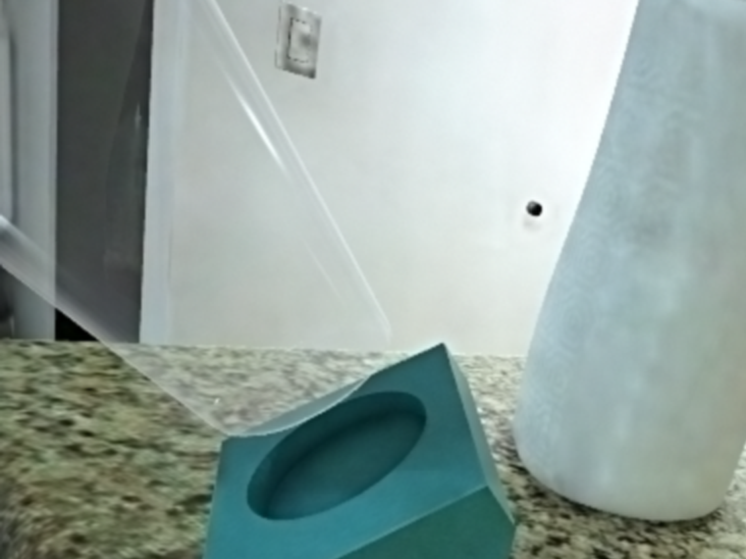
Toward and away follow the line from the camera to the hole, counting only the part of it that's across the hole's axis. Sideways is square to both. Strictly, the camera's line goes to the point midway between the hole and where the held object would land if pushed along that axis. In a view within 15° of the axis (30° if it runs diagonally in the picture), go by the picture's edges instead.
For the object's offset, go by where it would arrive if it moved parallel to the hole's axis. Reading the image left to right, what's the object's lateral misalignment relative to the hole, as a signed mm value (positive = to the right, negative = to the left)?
+8.0 mm
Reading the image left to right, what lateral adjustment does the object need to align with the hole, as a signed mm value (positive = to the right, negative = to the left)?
-8.0 mm
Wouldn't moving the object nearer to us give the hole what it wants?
Yes
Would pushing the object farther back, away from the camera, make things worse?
Yes
